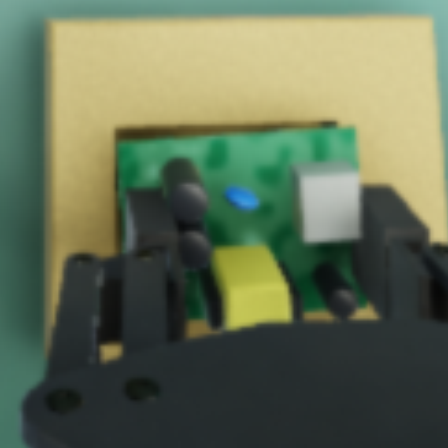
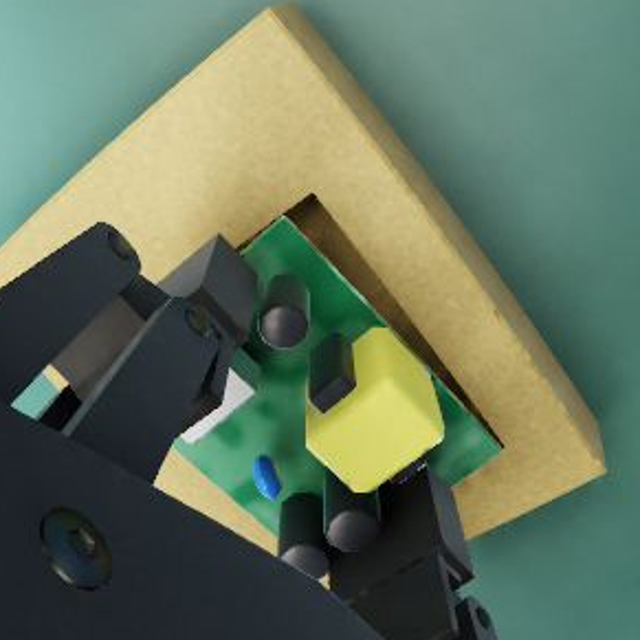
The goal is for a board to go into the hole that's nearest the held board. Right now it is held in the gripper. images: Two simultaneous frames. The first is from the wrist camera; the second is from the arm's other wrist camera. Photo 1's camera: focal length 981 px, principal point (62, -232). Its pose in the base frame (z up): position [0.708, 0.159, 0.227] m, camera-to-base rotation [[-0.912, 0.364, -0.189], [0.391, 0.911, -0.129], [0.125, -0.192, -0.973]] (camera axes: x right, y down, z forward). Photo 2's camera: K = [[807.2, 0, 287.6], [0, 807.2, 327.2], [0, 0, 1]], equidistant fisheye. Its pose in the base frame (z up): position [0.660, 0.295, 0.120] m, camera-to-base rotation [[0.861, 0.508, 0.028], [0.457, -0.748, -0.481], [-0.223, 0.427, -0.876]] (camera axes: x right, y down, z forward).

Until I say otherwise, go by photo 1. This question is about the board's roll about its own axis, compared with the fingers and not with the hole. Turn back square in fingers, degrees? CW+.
+3°

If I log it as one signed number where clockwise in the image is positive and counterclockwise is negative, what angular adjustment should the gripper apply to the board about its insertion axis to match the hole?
4°

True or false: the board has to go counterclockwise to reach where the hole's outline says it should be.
False.

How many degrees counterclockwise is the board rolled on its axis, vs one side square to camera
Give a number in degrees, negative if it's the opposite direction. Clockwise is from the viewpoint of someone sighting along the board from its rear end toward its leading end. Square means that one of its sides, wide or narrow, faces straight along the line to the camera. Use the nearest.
-21

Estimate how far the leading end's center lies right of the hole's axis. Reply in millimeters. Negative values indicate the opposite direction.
-0.2

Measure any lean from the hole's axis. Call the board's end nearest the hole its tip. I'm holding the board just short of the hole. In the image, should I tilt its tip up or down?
Down

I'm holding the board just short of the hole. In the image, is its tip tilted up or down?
Up

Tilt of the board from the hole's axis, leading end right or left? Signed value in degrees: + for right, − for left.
6

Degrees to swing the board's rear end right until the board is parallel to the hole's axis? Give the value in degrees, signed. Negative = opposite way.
6
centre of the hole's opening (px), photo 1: (231, 216)
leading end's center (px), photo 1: (241, 223)
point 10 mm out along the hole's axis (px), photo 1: (246, 229)
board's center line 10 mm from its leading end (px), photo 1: (252, 246)
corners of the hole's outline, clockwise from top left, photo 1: (114, 127), (338, 120), (349, 305), (117, 317)
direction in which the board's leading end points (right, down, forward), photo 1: [-0.02, 0.02, 1.00]
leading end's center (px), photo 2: (305, 414)
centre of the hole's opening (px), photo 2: (317, 386)
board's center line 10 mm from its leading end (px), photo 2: (305, 452)
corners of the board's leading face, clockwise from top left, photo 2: (101, 377), (284, 213), (501, 446), (322, 570)
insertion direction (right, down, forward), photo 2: [0.22, -0.43, 0.88]
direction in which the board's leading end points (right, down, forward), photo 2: [0.03, -0.41, 0.91]
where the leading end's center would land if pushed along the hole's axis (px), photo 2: (315, 388)
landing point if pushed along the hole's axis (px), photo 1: (230, 213)
